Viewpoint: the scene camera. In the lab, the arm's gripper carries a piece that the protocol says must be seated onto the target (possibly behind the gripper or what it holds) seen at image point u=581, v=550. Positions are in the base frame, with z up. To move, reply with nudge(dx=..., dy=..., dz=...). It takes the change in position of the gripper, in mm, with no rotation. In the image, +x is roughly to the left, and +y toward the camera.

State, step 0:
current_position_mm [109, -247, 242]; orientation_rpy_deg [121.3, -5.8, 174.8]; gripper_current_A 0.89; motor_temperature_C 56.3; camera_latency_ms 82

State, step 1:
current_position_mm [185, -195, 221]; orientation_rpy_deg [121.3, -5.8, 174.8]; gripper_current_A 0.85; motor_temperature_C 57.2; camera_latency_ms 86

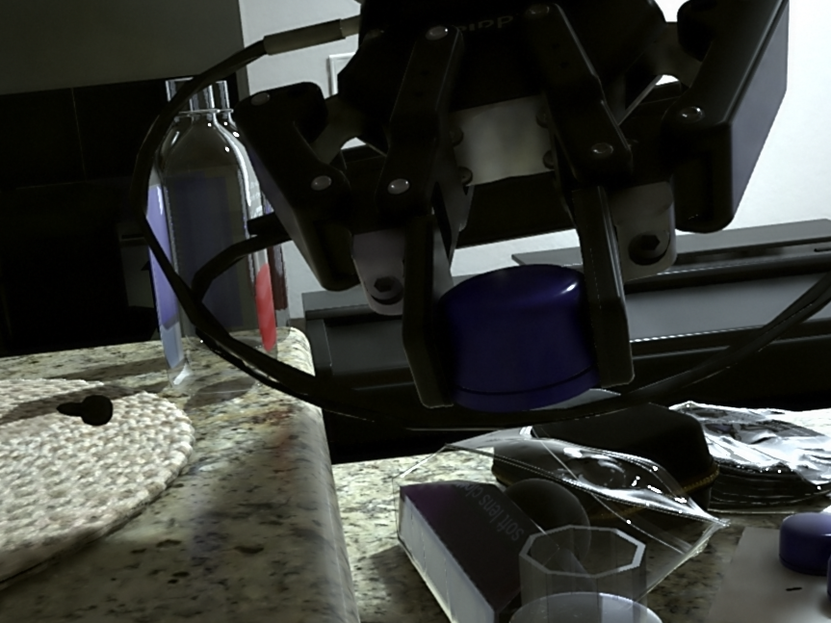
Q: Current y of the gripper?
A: -195 mm

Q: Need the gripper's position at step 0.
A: [109, -247, 242]

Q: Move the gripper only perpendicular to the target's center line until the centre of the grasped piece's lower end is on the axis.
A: nudge(dx=-9, dy=1, dz=0)
